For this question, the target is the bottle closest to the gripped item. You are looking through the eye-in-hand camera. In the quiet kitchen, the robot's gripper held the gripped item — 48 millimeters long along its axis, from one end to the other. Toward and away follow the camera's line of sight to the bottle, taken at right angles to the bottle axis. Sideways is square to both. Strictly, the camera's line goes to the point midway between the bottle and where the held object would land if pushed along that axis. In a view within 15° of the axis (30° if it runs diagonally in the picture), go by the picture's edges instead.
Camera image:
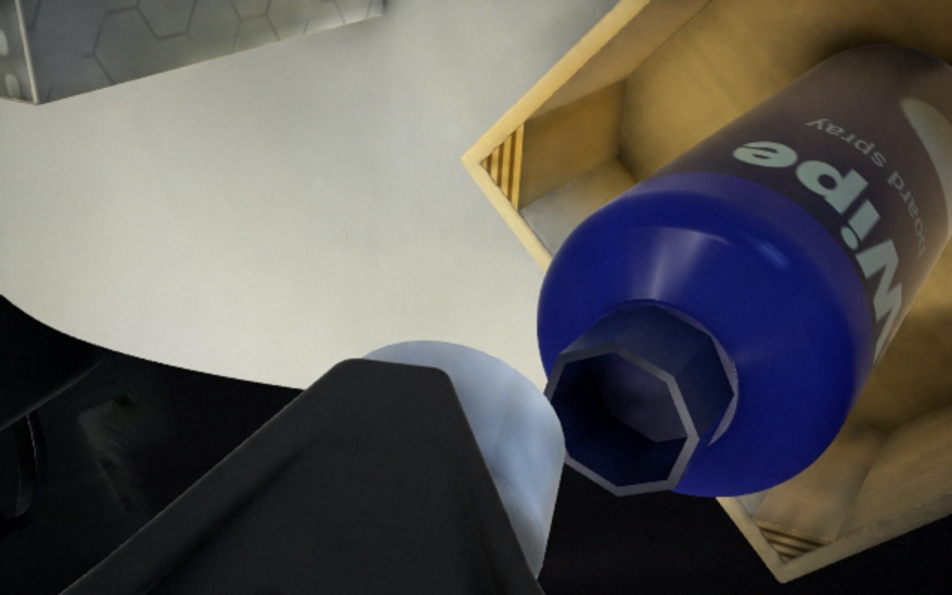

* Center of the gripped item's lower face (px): [446, 432]
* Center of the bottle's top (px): [615, 421]
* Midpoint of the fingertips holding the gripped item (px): [337, 457]
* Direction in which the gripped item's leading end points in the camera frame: [0.21, -0.57, 0.80]
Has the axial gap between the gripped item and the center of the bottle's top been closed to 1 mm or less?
No
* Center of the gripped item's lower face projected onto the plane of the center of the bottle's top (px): [541, 354]
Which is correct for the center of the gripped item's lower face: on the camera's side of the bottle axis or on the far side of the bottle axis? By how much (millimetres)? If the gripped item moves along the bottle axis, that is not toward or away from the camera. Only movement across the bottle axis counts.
Far side, 1.6 mm
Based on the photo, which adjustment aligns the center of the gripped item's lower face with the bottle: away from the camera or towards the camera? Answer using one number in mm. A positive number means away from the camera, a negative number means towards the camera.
-1.6
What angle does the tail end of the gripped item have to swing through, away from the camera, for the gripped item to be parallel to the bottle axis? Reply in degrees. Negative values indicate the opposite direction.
+3
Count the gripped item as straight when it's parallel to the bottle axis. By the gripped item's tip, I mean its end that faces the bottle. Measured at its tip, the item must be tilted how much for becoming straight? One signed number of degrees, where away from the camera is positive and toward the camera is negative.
-3°
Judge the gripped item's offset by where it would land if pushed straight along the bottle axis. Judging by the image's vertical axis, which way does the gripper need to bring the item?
Down
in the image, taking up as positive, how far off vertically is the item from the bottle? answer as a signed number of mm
+13.5 mm
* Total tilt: 22°
